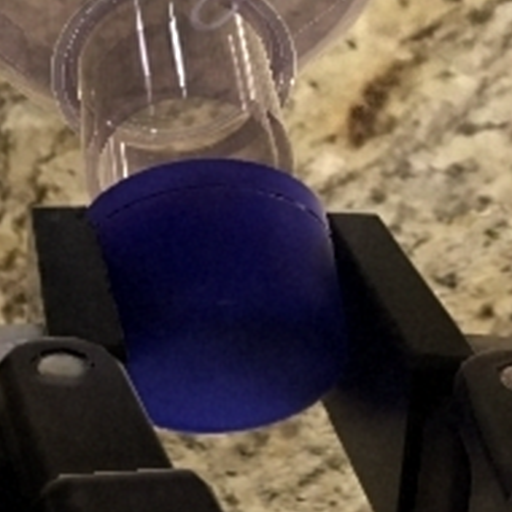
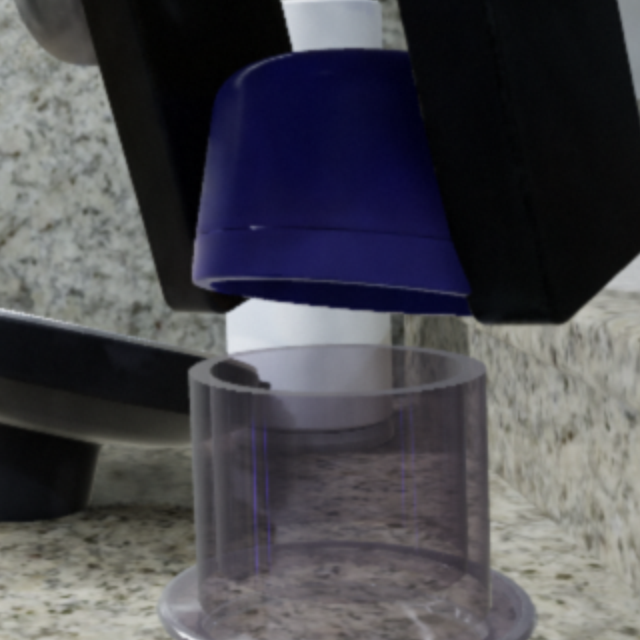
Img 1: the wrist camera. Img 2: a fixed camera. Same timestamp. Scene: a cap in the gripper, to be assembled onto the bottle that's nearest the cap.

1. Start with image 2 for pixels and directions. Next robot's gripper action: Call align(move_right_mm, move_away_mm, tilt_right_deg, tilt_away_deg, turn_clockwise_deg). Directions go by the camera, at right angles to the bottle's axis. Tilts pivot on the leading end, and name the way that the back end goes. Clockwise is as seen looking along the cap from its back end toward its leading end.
align(-2.1, -5.4, -6, -12, 0)
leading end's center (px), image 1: [199, 234]
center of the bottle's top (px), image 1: [187, 170]
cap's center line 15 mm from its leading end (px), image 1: [214, 343]
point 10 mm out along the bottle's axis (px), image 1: [196, 223]
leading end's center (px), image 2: [356, 298]
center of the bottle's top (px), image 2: [334, 367]
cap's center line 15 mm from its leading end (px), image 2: [369, 135]
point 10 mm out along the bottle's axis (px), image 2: [330, 252]
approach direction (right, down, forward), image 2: [0.05, 1.00, 0.08]
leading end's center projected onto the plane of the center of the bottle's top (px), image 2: [358, 356]
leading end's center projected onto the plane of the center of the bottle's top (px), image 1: [194, 206]

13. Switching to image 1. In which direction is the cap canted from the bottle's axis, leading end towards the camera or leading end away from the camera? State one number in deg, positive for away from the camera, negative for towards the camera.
-13

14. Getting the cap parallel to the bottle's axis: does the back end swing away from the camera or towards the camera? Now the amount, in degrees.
towards, 13 degrees
